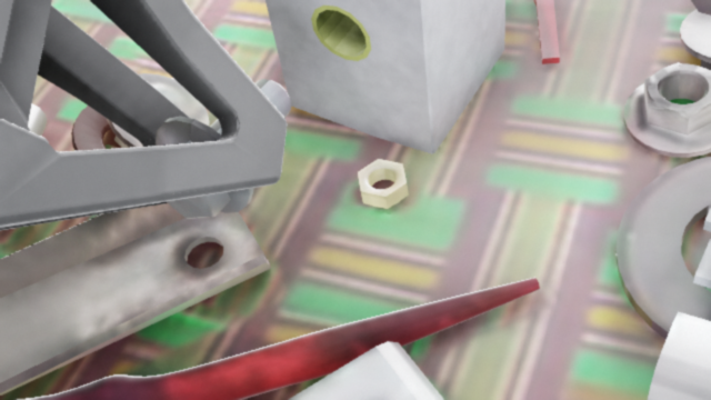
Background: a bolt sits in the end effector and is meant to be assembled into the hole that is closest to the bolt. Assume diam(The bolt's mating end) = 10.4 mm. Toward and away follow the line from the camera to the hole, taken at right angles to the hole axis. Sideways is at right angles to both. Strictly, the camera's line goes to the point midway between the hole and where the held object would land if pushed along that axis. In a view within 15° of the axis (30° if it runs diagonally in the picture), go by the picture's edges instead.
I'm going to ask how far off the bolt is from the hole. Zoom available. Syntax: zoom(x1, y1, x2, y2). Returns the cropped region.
zoom(210, 0, 400, 190)
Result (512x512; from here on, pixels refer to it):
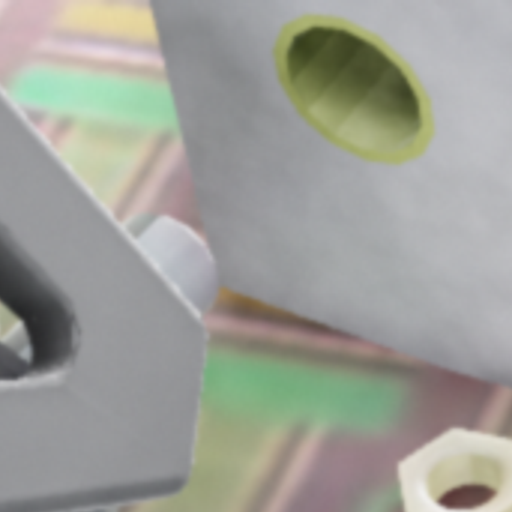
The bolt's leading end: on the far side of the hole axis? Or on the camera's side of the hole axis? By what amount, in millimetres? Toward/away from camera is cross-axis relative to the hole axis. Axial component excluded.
Far side, 5.9 mm
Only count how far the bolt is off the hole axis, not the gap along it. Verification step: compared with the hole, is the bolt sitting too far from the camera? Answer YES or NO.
YES
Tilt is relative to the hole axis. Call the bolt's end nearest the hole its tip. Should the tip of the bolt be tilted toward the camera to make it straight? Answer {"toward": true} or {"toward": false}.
{"toward": true}
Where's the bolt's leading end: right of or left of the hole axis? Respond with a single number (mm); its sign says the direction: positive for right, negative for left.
-2.5
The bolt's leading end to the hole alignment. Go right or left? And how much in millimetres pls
Right, 2.5 mm
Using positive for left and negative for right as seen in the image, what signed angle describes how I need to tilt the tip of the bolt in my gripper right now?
4°
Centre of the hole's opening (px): (353, 90)
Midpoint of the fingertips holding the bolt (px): (89, 432)
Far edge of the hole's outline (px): (323, 126)
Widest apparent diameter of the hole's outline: 156 px
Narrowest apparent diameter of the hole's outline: 94 px
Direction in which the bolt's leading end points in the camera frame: [0.51, -0.63, 0.59]
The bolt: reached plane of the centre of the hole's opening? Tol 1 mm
No
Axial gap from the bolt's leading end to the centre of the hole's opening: 21.2 mm
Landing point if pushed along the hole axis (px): (306, 102)
